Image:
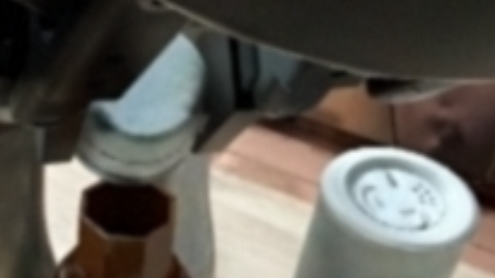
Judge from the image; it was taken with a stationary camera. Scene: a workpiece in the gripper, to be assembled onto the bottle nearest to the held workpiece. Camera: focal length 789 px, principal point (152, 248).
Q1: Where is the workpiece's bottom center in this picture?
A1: (129, 124)
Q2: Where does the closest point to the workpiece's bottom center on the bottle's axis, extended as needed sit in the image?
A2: (132, 137)
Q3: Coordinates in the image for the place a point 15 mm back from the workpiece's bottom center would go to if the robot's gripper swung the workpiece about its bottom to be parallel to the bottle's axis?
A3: (133, 66)
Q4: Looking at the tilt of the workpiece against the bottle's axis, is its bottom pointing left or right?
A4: Left
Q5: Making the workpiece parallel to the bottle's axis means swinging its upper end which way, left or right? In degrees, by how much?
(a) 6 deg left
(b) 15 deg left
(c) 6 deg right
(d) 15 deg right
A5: a
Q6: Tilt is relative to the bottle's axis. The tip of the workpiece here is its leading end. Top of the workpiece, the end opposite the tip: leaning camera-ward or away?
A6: Camera-ward
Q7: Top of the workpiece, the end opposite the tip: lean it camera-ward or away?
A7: Away
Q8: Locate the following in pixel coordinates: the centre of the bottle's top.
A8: (127, 206)
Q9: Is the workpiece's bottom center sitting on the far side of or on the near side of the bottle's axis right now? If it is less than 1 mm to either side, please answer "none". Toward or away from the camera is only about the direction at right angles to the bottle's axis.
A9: Far side
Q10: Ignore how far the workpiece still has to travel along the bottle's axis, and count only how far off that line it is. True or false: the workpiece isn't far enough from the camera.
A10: False
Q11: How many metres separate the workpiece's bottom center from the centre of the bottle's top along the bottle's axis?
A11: 0.0206 m
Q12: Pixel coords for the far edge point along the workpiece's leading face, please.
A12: (136, 67)
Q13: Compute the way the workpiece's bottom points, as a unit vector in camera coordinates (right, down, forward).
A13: [-0.16, 0.31, 0.94]
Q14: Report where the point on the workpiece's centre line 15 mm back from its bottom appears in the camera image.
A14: (138, 91)
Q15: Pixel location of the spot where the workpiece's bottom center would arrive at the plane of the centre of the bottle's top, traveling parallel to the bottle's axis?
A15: (125, 194)
